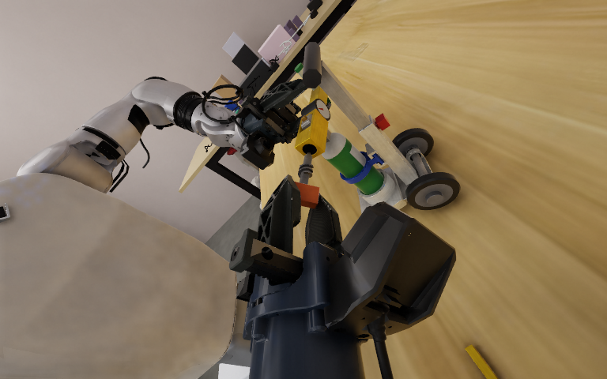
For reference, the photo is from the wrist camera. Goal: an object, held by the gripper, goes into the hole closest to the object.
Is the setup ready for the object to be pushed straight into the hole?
Yes. It's lined up and straight, so push it straight in.
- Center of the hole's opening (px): (309, 149)
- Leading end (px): (309, 153)
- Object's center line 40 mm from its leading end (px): (302, 190)
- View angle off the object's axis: 47°
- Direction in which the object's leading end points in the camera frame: [0.15, -0.81, 0.57]
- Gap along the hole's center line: 2.3 mm
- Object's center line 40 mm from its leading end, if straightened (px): (302, 189)
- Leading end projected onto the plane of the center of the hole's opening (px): (309, 151)
